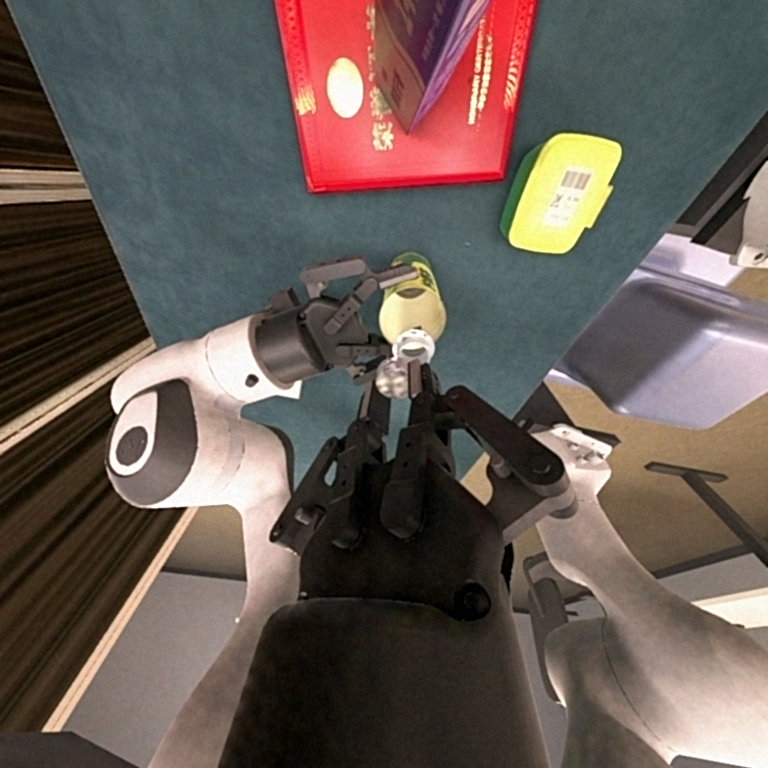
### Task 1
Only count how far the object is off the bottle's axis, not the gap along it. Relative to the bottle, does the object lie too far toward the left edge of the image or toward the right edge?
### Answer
It lies too far toward the left edge.
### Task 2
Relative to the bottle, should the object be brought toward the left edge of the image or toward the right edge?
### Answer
It should be brought toward the right edge.
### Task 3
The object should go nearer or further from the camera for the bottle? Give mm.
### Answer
Nearer, 4.4 mm.
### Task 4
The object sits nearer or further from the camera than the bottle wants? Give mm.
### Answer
Further, 4.4 mm.
